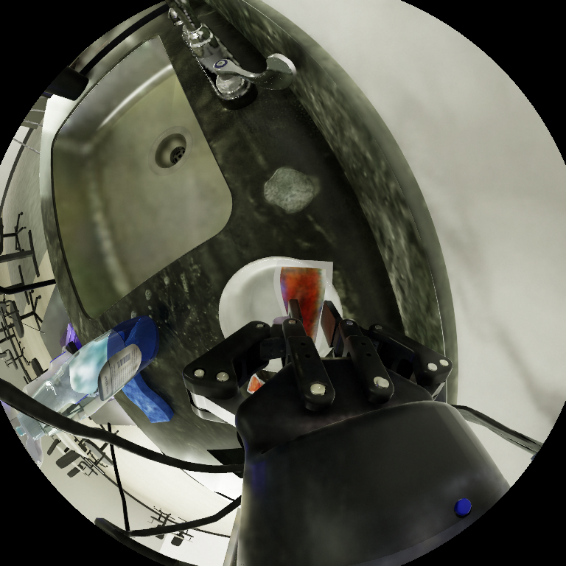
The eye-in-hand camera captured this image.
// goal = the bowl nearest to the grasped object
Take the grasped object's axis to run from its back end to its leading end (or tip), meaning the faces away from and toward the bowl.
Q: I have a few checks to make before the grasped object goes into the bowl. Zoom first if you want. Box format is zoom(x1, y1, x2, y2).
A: zoom(190, 190, 440, 440)
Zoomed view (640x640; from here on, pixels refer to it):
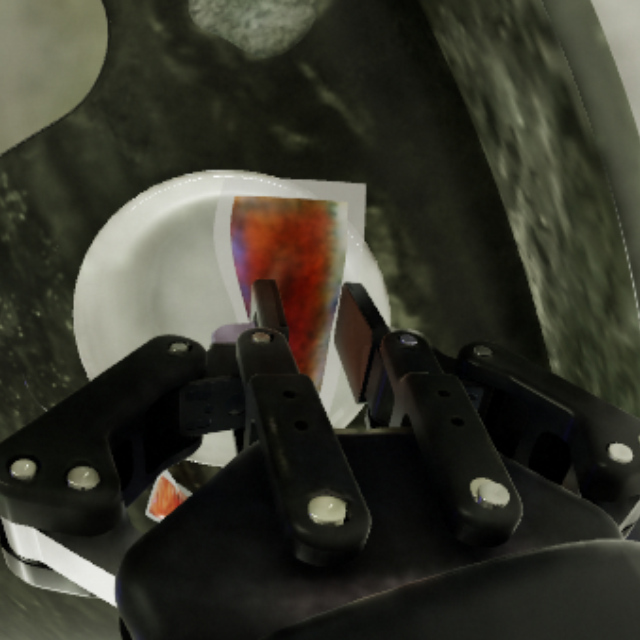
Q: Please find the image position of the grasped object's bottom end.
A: [275, 319]
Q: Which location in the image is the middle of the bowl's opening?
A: [227, 335]
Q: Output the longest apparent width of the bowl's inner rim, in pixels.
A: 307 px
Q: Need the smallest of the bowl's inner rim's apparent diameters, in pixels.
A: 282 px
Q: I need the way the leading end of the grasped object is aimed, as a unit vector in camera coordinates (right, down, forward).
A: [-0.03, -0.26, 0.96]
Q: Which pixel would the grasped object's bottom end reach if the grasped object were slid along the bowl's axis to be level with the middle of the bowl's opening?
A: [276, 305]
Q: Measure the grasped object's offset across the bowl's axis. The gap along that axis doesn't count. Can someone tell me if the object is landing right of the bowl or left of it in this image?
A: It's landing right of it.
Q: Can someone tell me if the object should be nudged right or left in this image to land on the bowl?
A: It should be nudged left.
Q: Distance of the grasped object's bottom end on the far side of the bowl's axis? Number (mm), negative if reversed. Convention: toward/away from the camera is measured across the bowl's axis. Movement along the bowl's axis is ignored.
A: -14.5
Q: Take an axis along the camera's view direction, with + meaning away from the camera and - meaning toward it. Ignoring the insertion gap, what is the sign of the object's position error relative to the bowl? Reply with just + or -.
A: -
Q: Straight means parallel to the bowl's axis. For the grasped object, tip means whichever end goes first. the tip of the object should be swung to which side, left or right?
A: right
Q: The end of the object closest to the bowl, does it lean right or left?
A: It leans left.
